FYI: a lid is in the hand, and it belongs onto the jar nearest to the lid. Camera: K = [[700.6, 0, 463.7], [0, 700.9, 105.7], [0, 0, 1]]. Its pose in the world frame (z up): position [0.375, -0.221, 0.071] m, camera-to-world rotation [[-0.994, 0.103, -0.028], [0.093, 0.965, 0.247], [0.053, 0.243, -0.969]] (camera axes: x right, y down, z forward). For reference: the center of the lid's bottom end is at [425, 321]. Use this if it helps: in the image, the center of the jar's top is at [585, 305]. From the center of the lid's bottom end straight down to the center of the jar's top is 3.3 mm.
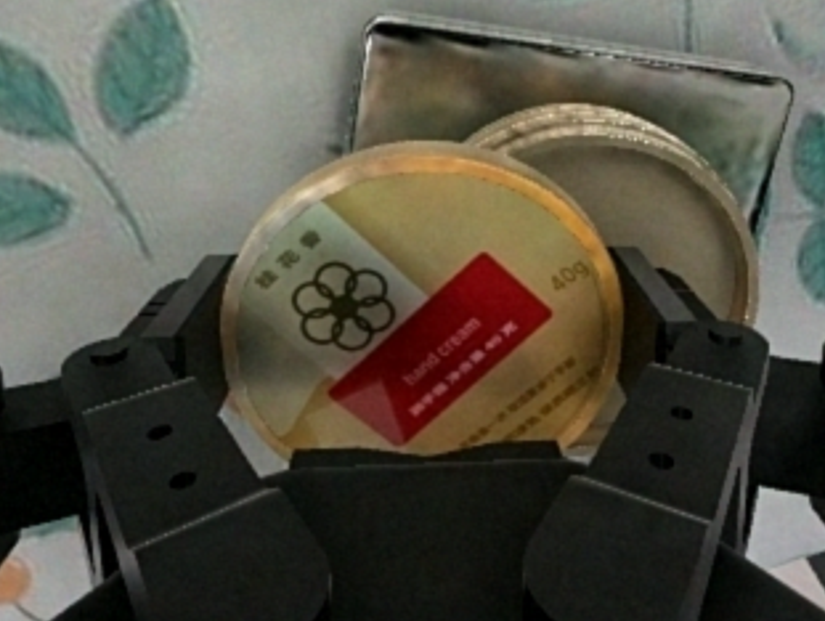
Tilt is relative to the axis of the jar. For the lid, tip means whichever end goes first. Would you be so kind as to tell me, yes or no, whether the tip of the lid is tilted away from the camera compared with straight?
No

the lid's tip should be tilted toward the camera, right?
no

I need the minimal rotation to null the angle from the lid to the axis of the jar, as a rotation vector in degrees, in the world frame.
[3, 0, 0]

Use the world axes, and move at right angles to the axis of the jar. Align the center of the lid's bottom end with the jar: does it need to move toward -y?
no

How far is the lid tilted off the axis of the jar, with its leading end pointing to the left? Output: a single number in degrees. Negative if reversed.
0

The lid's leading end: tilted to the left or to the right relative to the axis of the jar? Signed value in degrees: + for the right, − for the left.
0

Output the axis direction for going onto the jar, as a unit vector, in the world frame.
[0.00, 0.00, -1.00]

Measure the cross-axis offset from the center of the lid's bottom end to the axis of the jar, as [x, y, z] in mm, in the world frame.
[-31.8, 2.3, 0.0]
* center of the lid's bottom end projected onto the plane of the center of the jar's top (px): [425, 312]
